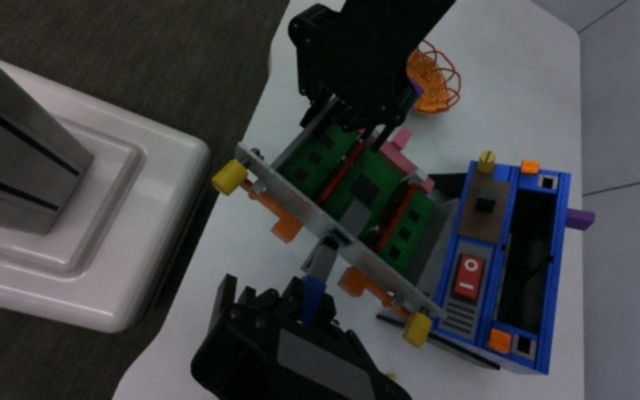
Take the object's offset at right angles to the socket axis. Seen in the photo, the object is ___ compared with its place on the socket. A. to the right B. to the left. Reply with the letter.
B
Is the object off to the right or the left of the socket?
It's off to the left.
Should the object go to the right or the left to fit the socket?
It should go to the right.
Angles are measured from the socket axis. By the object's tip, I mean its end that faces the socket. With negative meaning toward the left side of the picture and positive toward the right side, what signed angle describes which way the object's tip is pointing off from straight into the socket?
-9°
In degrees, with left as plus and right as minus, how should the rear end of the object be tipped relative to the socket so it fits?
+9°
